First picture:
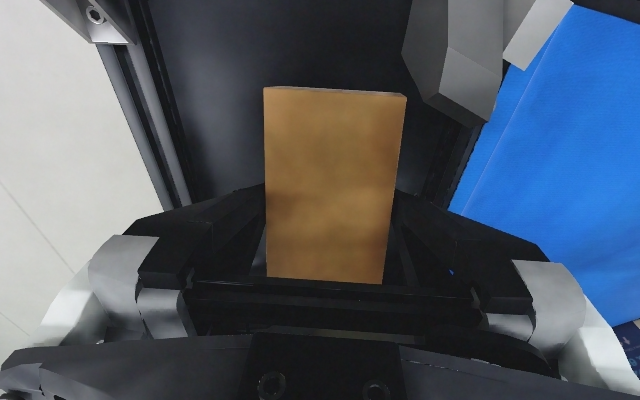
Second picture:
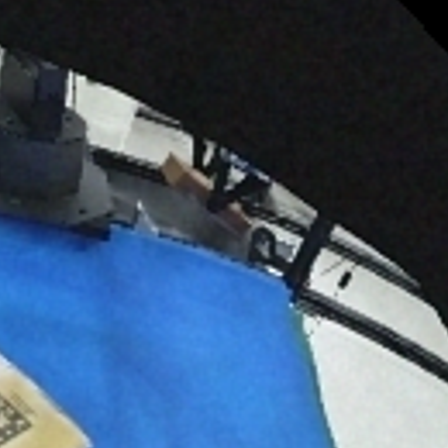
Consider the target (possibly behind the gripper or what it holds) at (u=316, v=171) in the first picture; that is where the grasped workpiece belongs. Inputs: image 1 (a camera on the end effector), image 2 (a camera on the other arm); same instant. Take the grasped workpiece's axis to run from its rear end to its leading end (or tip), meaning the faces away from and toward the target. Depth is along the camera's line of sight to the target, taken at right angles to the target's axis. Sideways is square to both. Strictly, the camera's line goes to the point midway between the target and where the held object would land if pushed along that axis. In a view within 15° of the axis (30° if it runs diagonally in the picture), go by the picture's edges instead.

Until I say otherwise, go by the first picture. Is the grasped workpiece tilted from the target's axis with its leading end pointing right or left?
right

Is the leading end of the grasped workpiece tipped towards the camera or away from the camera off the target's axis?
away

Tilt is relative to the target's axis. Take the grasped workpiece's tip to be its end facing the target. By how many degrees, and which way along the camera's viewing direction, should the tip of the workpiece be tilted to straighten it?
22° toward the camera

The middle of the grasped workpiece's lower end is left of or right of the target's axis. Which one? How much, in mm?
right, 9.1 mm

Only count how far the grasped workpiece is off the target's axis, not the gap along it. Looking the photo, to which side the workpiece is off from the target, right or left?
Right

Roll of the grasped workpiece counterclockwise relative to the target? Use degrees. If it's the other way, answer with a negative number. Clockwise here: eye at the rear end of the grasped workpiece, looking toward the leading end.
-1

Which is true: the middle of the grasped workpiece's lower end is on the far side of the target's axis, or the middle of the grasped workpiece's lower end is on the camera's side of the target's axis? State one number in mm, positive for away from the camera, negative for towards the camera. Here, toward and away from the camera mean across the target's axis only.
-13.2
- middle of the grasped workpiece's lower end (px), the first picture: [333, 185]
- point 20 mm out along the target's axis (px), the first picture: [318, 190]
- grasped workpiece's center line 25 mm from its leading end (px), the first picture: [332, 201]
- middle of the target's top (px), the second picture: [179, 219]
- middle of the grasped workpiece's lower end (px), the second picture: [200, 204]
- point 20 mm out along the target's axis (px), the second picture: [184, 206]
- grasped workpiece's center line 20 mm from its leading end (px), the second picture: [209, 193]
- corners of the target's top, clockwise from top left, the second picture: [80, 161], [245, 213], [278, 290], [97, 229]
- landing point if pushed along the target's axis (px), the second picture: [191, 225]
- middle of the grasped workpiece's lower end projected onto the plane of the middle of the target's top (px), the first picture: [327, 153]
